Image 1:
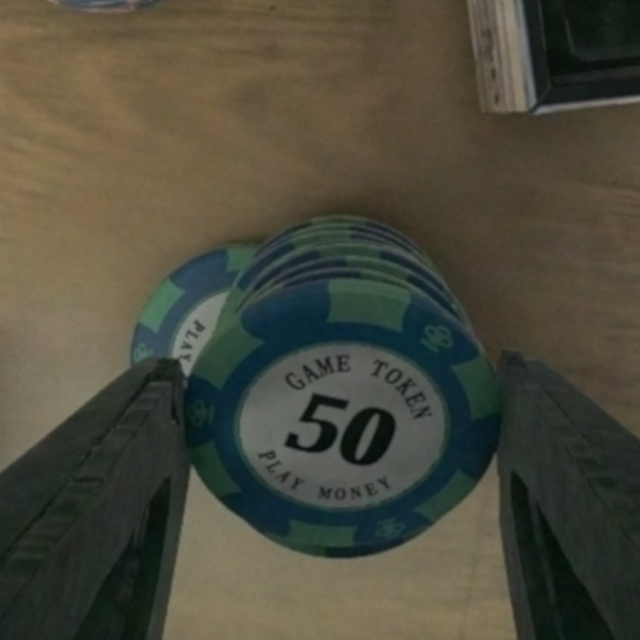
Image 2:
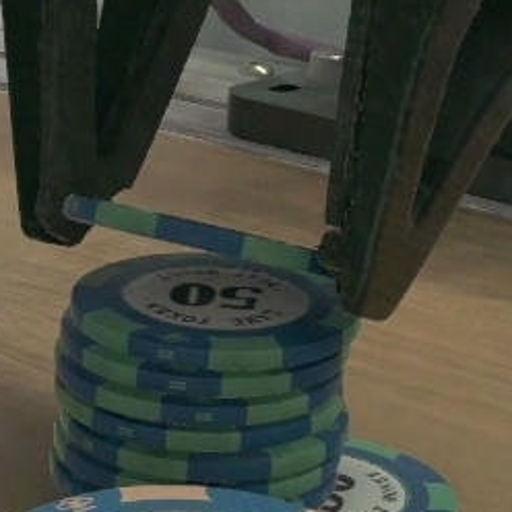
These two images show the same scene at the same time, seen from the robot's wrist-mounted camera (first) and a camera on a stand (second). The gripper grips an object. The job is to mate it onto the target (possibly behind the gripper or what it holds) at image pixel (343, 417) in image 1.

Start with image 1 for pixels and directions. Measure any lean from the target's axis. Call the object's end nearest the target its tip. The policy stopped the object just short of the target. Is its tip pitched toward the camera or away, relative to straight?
Its tip is pitched toward the camera.
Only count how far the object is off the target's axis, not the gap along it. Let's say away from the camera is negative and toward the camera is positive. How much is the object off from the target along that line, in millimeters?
+3.8 mm
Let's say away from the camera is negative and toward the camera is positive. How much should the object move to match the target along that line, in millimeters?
-3.8 mm
